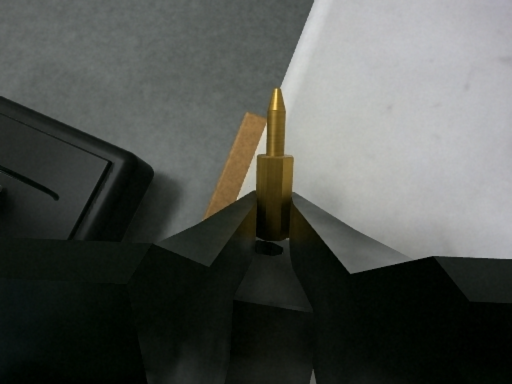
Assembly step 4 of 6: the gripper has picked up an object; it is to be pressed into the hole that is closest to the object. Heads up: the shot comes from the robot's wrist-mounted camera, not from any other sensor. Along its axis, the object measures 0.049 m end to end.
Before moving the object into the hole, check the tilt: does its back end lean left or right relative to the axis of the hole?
left
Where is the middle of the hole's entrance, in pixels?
(265, 247)
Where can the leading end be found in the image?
(272, 234)
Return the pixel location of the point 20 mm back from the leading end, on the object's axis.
(274, 179)
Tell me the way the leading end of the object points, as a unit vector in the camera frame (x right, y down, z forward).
[-0.02, 0.97, 0.23]
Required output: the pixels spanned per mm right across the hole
2.8
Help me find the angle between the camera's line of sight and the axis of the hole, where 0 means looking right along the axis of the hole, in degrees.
69
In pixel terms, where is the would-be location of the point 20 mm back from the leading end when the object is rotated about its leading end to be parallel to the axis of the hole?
(282, 179)
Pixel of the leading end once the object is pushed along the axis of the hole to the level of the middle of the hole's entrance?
(270, 248)
